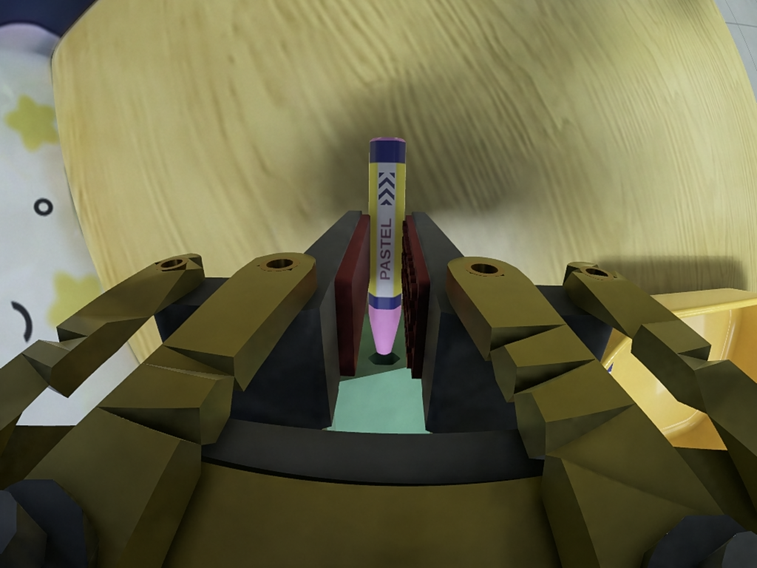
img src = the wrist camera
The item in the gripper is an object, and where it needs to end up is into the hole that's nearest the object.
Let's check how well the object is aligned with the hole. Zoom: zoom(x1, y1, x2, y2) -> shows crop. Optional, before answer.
zoom(300, 200, 500, 400)
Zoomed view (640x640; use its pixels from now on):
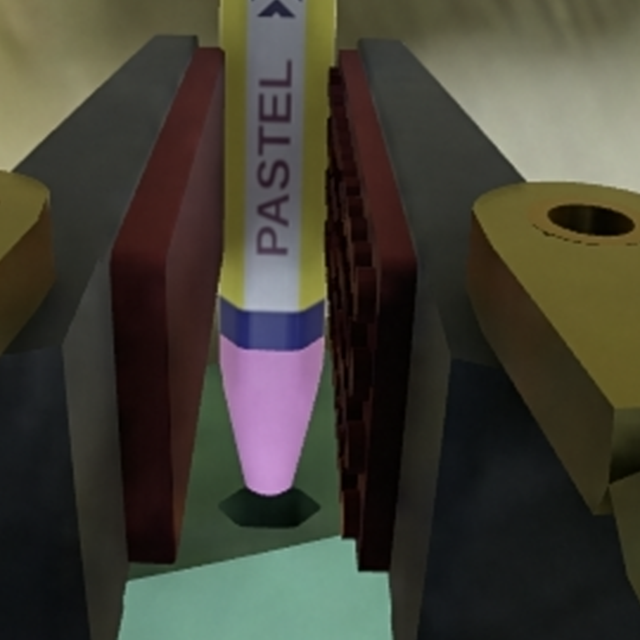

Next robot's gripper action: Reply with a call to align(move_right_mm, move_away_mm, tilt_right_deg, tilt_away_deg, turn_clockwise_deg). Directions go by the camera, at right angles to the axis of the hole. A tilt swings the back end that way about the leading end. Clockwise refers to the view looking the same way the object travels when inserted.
align(0.1, 3.1, -1, 4, 0)

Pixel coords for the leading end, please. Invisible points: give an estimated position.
[268, 487]

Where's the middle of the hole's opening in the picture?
[269, 506]

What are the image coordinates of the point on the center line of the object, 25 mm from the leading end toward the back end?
[272, 284]

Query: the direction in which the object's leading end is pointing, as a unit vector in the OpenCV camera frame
[-0.01, 0.95, 0.31]

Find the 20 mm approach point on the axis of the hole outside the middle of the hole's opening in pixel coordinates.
[270, 349]

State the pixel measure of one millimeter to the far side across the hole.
3.7

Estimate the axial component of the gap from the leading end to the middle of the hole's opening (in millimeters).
4.1

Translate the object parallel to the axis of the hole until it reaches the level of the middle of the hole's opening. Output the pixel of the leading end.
[268, 517]

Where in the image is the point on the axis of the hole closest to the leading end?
[269, 476]
